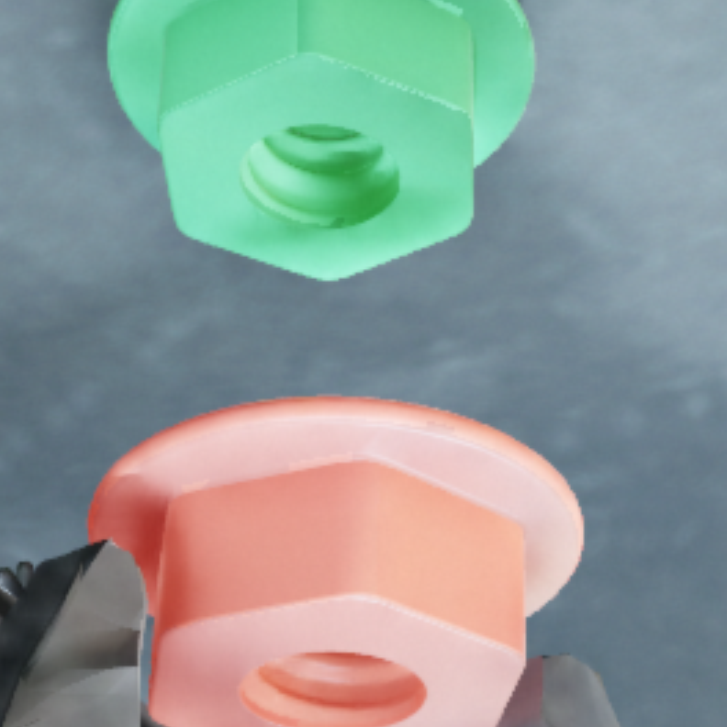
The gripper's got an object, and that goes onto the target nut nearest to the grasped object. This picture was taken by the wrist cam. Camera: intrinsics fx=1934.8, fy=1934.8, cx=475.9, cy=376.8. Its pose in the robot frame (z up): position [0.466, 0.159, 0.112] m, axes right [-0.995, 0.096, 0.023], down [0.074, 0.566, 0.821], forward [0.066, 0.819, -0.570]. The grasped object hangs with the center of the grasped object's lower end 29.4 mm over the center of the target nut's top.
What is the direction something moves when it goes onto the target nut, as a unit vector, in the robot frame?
[0.00, 0.00, -1.00]
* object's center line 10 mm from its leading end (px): (334, 655)
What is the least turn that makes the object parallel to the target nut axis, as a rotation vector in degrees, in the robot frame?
[0, 0, 0]
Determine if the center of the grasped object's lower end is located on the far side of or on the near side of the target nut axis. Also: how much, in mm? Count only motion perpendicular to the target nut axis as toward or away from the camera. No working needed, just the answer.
2.8 mm to the far side
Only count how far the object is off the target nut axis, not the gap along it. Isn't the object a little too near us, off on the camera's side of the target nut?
No
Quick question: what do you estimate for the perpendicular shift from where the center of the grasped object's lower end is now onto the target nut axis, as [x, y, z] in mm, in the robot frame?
[1.6, -3.2, 0.0]
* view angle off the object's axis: 60°
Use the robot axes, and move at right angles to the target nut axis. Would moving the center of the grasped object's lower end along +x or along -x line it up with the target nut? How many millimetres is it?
1.6 mm +x
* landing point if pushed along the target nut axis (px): (344, 204)
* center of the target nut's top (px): (318, 179)
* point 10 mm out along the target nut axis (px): (315, 281)
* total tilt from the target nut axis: 0°
